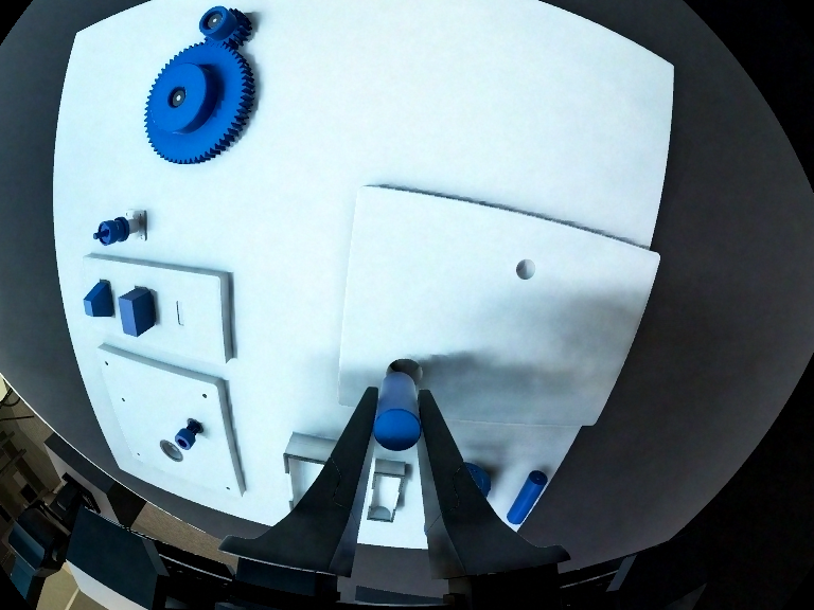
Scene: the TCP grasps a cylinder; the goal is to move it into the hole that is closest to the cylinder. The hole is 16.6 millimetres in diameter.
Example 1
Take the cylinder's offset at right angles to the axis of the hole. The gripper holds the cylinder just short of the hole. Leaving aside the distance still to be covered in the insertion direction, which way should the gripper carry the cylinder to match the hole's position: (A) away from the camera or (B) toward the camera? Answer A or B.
B
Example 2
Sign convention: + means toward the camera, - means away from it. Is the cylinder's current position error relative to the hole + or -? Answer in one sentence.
The error is -.
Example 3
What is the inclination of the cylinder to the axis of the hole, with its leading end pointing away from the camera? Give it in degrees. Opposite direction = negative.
17.4
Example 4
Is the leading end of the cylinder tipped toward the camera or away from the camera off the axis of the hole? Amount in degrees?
Away, 17.4°
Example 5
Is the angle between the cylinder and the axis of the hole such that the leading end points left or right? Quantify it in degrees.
Left, 0.7°
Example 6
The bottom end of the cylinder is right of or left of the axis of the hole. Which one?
Left
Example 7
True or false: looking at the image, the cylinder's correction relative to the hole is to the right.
True
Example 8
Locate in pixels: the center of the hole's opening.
(404, 374)
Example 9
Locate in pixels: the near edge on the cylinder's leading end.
(398, 371)
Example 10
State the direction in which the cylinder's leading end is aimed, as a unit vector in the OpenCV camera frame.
[-0.02, -0.05, 1.00]
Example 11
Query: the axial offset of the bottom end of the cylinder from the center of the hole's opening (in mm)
4.1 mm
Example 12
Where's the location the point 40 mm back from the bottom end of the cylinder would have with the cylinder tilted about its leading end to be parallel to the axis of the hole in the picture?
(395, 447)
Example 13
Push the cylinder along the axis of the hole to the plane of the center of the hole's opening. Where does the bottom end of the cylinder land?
(398, 382)
